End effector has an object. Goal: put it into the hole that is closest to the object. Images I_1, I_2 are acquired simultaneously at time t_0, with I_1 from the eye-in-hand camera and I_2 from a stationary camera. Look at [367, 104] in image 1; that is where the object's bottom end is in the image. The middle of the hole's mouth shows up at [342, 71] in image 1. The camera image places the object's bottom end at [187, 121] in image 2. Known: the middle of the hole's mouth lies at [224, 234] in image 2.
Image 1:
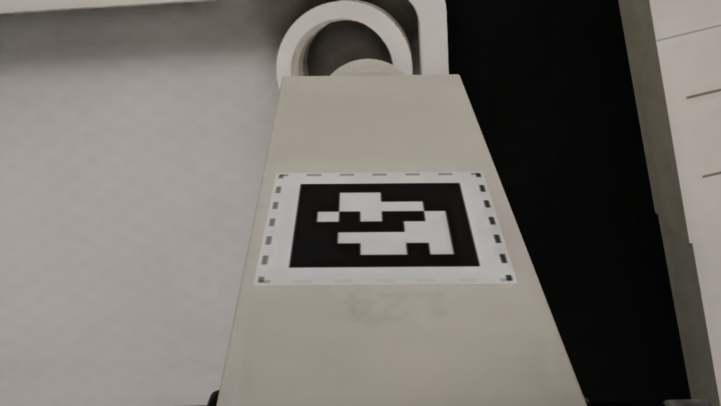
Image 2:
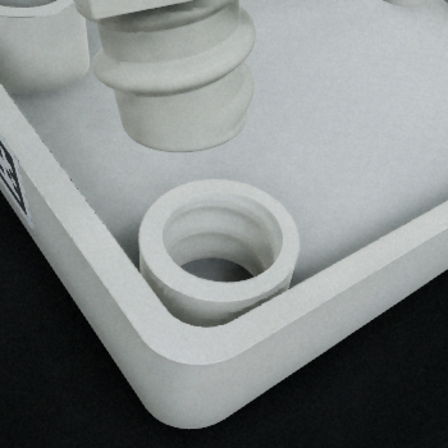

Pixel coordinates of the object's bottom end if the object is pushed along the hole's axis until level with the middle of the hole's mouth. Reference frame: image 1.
[373, 87]
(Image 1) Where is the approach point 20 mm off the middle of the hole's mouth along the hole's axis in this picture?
[335, 79]
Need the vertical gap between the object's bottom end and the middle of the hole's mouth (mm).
30.5
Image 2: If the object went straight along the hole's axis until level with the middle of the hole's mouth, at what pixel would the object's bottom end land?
[182, 233]
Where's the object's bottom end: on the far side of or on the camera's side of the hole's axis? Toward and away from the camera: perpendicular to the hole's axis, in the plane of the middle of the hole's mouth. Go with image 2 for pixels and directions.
camera's side
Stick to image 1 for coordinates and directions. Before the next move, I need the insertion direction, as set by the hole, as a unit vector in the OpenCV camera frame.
[0.05, -0.25, 0.97]
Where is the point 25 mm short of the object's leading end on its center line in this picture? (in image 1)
[371, 154]
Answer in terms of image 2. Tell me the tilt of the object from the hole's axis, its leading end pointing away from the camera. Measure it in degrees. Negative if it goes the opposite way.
-9
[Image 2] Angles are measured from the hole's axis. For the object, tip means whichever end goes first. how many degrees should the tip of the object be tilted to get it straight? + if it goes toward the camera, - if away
-9°
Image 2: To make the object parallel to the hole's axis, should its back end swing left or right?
right
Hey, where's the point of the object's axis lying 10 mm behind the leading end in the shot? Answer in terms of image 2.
[178, 66]
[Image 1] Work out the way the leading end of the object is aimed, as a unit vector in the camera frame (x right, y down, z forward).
[-0.02, -0.46, 0.89]
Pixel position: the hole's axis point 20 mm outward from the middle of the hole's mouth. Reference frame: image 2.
[233, 168]
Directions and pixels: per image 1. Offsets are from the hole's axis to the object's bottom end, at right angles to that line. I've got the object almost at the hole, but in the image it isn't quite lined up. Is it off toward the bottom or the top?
bottom
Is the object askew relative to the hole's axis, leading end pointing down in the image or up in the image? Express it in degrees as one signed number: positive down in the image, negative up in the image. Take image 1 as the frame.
-13
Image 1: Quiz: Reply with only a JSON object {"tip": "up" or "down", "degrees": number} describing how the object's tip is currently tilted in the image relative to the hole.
{"tip": "up", "degrees": 13}
